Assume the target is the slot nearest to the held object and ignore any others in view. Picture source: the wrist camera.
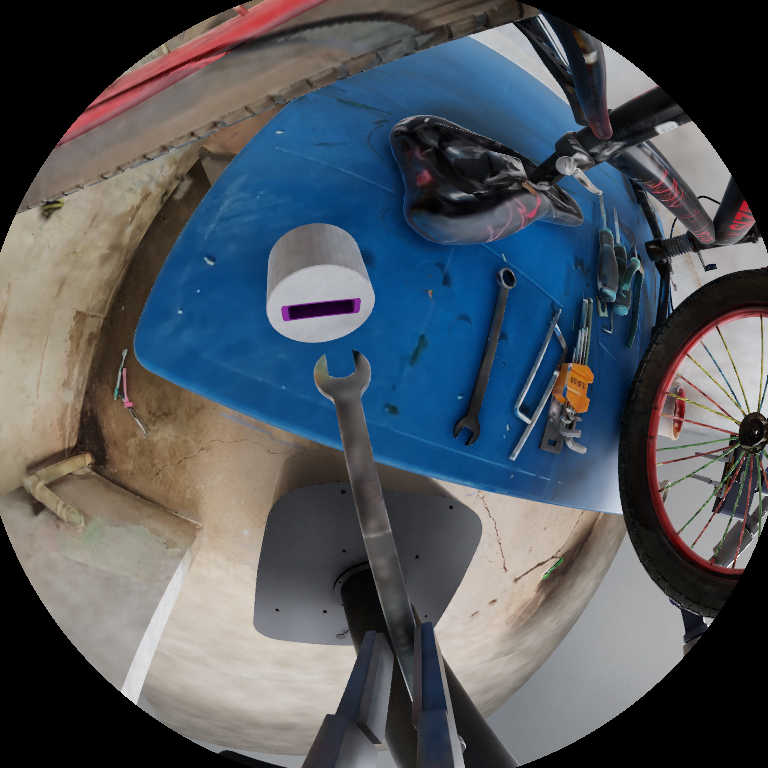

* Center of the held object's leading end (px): (338, 353)
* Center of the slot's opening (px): (321, 309)
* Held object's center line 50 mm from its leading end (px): (357, 448)
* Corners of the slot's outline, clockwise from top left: (287, 306), (355, 299), (353, 312), (289, 319)
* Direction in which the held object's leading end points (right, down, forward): [-0.23, -0.88, 0.43]
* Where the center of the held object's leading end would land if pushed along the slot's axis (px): (334, 333)
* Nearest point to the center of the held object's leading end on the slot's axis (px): (324, 330)
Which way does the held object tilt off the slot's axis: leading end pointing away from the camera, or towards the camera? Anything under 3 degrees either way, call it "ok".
ok
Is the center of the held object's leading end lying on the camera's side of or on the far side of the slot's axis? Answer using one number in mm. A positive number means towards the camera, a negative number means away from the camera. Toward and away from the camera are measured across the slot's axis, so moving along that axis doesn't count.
-20
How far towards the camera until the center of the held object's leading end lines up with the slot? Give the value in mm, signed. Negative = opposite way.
20
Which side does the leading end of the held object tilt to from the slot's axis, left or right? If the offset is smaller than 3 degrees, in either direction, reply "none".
none
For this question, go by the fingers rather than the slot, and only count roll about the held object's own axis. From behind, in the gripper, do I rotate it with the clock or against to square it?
against
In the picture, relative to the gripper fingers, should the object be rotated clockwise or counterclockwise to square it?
It should be rotated counterclockwise.
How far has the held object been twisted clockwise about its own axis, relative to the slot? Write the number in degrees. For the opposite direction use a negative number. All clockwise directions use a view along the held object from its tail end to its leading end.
-6
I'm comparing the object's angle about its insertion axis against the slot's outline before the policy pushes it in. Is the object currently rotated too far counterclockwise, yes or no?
Yes.
